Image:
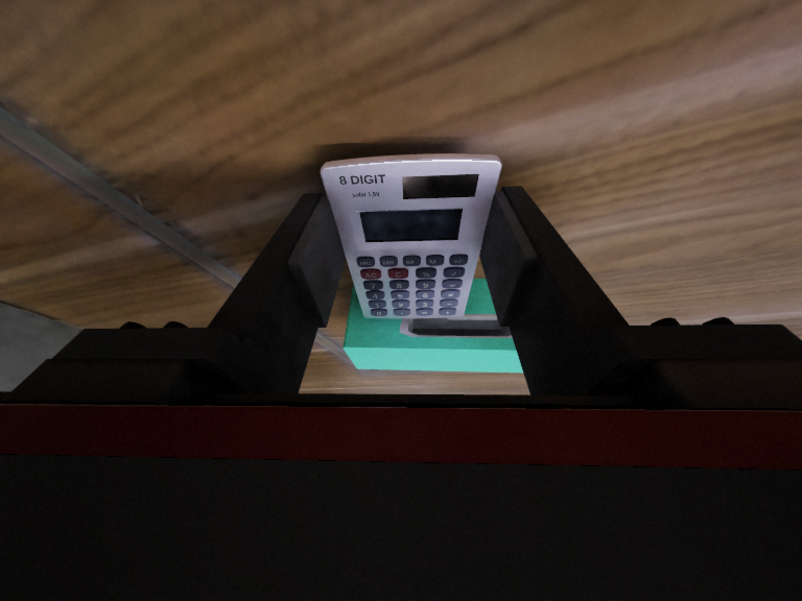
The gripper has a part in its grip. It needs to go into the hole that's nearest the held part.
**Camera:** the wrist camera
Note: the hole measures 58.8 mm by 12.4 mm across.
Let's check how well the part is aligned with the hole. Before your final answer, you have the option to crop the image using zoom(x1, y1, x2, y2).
zoom(280, 50, 640, 410)
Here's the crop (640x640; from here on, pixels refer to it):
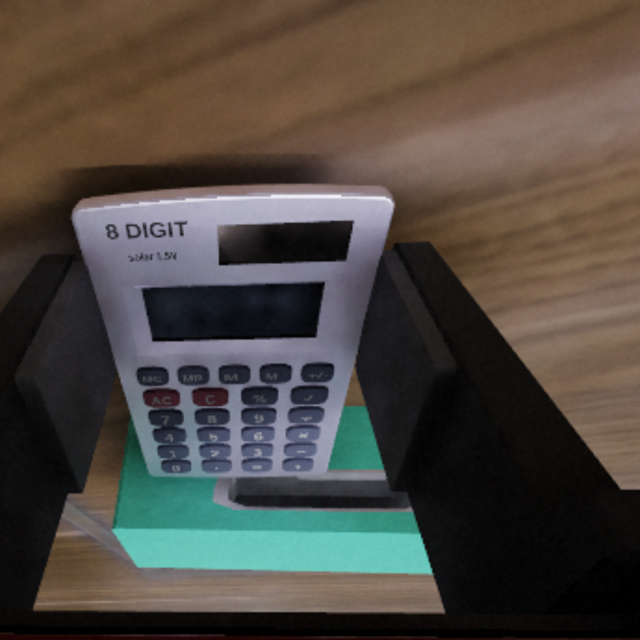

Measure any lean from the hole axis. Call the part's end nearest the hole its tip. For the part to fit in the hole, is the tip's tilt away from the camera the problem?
No

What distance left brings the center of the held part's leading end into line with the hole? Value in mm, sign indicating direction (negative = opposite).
-27.3

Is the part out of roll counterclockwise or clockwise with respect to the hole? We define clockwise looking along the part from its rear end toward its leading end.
counterclockwise

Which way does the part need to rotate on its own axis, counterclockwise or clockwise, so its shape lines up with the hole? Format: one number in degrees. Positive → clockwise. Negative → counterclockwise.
2

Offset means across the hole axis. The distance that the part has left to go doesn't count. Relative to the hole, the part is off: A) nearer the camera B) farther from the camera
B

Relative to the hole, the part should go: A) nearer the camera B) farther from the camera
A

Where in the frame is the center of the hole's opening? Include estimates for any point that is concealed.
[323, 489]

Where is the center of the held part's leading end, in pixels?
[236, 469]

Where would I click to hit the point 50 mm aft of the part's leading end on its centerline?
[234, 351]

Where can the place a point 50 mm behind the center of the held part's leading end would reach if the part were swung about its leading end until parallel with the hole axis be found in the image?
[231, 366]

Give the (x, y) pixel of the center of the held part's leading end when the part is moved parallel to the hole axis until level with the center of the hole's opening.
[236, 472]
